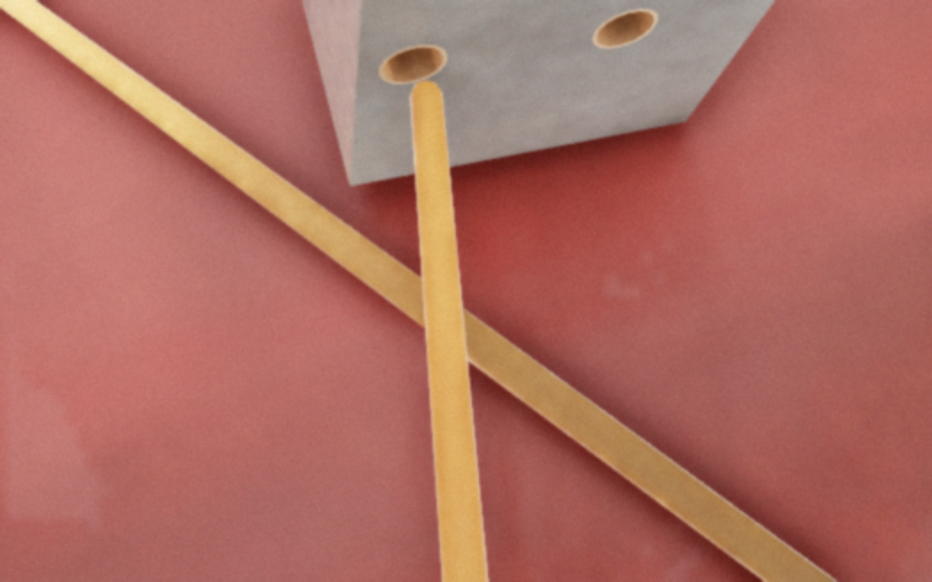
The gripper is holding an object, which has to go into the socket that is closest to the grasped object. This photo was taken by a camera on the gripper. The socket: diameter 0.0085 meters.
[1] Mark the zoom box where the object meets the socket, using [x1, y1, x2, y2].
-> [310, 10, 620, 320]
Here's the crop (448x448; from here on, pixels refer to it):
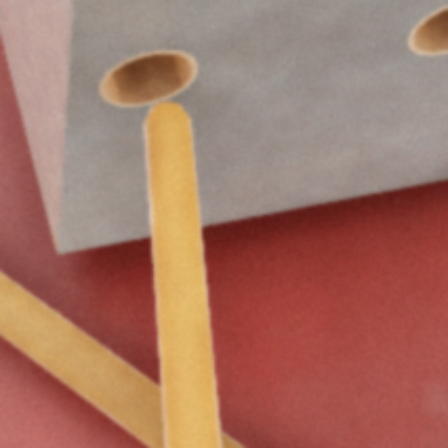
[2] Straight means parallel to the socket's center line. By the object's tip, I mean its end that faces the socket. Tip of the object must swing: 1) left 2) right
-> 1
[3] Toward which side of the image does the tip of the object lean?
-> Right
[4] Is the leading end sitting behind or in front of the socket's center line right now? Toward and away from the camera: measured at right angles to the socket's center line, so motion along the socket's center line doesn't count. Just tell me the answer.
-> in front
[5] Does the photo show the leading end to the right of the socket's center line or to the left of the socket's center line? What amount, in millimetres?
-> right, 0.8 mm
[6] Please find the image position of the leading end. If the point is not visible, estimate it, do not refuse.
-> (166, 109)
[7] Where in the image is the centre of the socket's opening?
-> (148, 79)
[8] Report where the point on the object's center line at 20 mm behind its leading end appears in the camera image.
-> (183, 316)
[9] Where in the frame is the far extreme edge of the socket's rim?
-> (154, 100)
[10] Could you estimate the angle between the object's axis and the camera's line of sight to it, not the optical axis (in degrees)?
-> 62.5 deg
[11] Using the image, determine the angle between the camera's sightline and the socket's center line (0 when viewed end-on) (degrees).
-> 61.4 deg
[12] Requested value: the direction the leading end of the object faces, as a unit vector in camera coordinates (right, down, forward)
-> [-0.08, -0.96, 0.27]
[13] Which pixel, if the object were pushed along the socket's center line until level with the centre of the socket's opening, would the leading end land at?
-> (152, 60)
